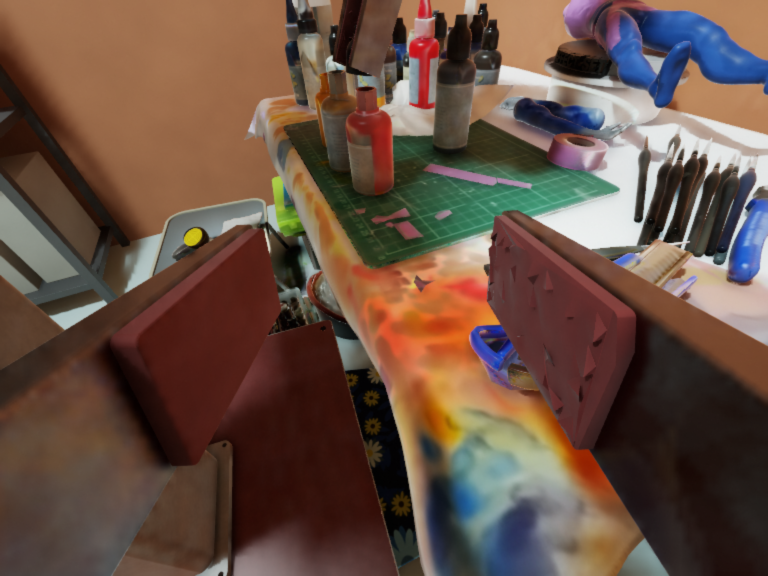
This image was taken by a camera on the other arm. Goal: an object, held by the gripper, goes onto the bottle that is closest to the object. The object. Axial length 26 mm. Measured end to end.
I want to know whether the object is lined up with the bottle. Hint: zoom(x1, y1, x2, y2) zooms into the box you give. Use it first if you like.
zoom(310, 10, 410, 110)
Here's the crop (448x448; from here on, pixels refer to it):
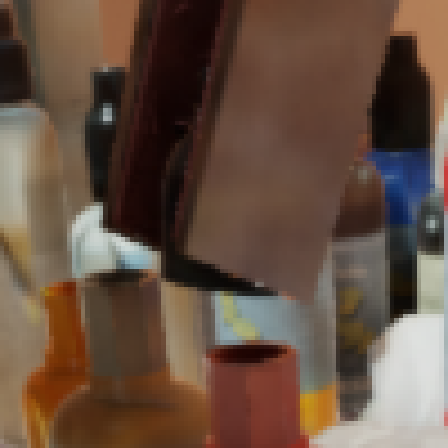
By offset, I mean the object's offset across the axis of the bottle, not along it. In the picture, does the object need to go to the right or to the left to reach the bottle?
It needs to go to the right.
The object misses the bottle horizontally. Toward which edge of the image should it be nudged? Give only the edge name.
right
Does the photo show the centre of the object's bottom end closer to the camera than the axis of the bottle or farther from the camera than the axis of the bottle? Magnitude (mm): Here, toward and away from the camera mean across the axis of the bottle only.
Hard to tell from this view: probably between 0 mm and 11 mm farther. I'd look again from closer, or from another side.
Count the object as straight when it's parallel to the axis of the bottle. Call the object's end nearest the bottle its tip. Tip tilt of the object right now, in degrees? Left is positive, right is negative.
+10°
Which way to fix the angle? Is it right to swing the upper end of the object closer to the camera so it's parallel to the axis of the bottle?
Yes
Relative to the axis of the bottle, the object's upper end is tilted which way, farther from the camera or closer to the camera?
Farther
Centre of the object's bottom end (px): (220, 287)
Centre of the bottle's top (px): (250, 353)
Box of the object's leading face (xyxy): [159, 276, 280, 297]
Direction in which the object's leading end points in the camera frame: [-0.13, 0.79, 0.60]
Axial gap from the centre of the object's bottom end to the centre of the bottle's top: 8 mm
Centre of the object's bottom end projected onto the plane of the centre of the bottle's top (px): (225, 343)
